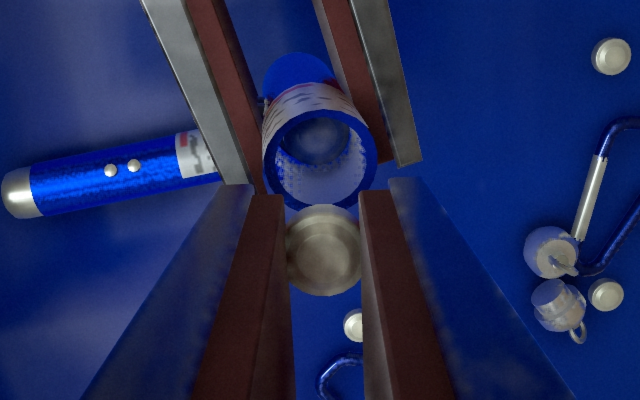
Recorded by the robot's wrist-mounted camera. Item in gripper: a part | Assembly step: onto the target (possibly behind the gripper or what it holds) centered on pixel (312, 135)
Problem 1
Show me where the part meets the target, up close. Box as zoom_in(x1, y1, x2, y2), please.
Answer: zoom_in(140, 90, 440, 390)
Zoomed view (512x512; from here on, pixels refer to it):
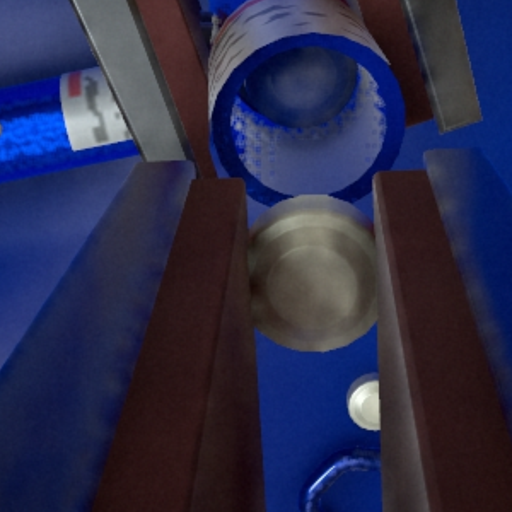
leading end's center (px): (313, 263)
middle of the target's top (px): (294, 76)
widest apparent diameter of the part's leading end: 150 px
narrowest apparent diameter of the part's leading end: 139 px
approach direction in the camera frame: [-0.06, -0.31, 0.95]
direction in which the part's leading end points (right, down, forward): [0.01, -0.31, 0.95]
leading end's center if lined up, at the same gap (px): (314, 168)
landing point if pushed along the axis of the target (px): (294, 151)
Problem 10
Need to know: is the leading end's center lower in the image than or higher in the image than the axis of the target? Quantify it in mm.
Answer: lower, 6.0 mm
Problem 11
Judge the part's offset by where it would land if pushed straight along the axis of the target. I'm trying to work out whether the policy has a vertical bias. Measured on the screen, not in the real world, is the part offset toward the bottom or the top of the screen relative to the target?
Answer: Bottom
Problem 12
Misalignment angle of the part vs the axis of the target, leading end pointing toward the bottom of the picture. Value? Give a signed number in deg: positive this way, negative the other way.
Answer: 0
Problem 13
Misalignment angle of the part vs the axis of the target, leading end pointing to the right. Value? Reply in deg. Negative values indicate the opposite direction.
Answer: 4
